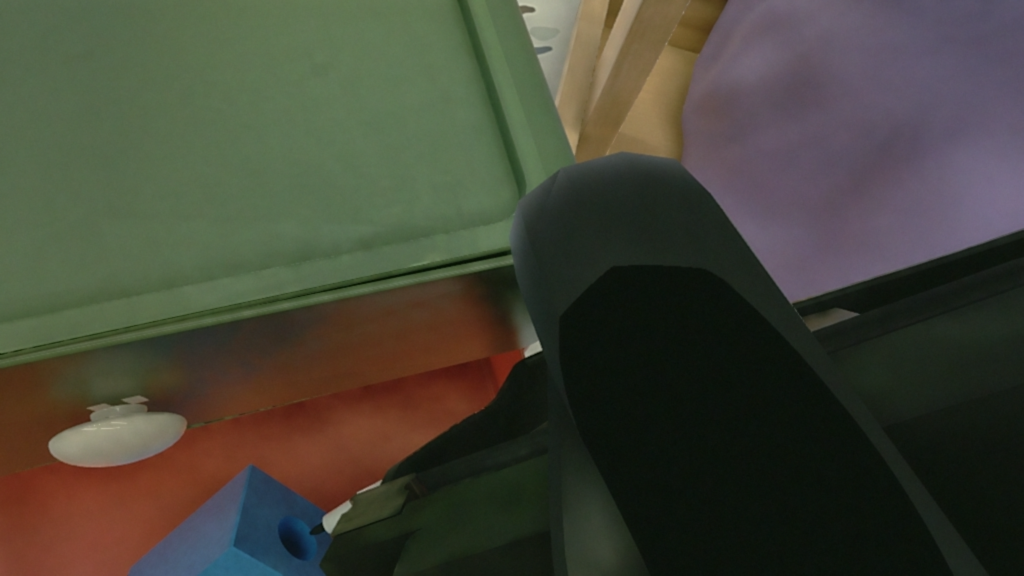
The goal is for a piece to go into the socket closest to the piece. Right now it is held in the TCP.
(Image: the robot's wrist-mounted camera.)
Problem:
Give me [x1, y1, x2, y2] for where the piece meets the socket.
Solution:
[260, 476, 360, 576]
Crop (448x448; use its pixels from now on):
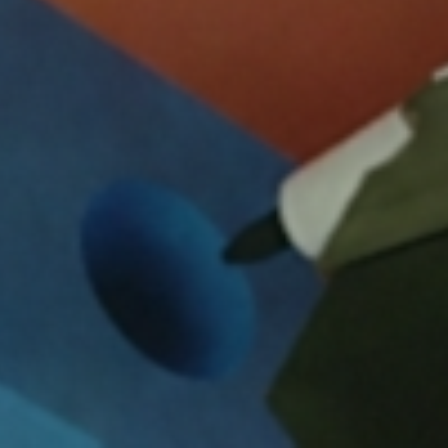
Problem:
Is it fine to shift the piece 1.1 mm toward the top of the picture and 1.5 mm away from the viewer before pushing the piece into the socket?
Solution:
Not yet. That move goes the wrong way. Swing the piece's back end 13 deg toward the top of the picture and 2 deg toward the viewer, pivoting on its leading end. Shift the piece 1.1 mm toward the top of the picture and 1.5 mm toward the viewer. Then slide it straight in.
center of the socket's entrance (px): (169, 277)
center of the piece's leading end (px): (225, 257)
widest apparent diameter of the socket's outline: 225 px
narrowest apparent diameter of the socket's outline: 139 px
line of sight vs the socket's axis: 57 deg
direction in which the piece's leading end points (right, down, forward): [-0.88, 0.46, 0.07]
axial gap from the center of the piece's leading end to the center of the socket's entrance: 2.2 mm
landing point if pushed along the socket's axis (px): (195, 282)
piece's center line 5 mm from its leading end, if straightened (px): (292, 201)
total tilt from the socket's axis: 13 deg
